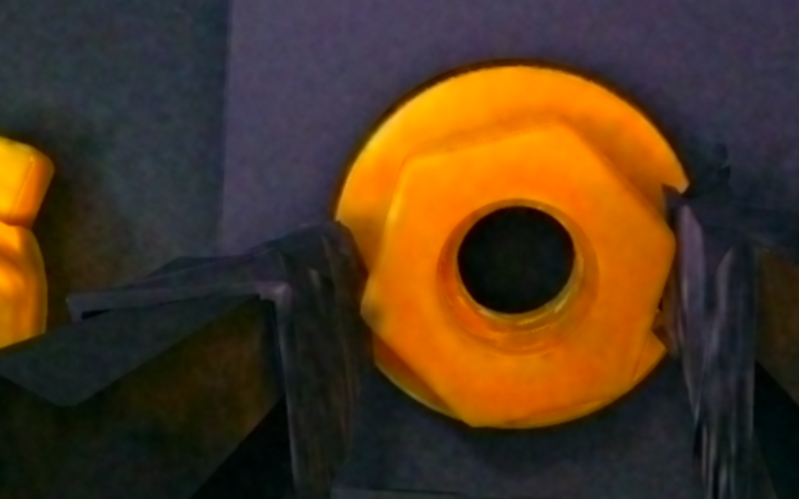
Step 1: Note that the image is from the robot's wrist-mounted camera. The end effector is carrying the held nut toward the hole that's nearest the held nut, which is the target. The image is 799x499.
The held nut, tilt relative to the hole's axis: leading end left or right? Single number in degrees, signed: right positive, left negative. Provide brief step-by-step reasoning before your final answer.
Leading end at [515, 249]
10 mm back along its center line: [517, 272]
If it were straight, that would be at [517, 258]
The difference has a component of 0.3 px left
At about 11.69 px/mm, that's 0.3 / 11.69 = 0.0 mm
Its tail end leans asin(0.0 / 10) = 0° that way
Answer: 0

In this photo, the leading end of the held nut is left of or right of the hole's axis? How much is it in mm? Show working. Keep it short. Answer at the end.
Leading end at [515, 249], hole at [513, 242]
Gap along the axis ≈ 5.1 mm
Pushed straight in, it lands at [514, 244]
Its miss has a component of 0.9 px right
Scale that way ≈ 10.18 px/mm
Offset = 0.9 / 10.18 = 0.1 mm
Answer: right, 0.1 mm

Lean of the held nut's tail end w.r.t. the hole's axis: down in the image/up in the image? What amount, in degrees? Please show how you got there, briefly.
Leading end at [515, 249]
10 mm back along its center line: [517, 272]
If it were straight, that would be at [517, 258]
The difference has a component of 14.1 px down in the image
At about 11.66 px/mm, that's 14.1 / 11.66 = 1.2 mm
Its tail end leans asin(1.2 / 10) = 7° that way, so its leading end points up in the image
Answer: down, 7°

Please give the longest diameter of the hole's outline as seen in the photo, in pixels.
367 px

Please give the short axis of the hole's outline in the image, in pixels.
363 px

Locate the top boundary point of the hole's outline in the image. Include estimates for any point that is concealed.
[514, 58]

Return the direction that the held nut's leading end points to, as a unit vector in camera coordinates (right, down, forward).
[0.01, -0.15, 0.99]

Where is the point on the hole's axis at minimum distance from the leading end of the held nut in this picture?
[514, 246]
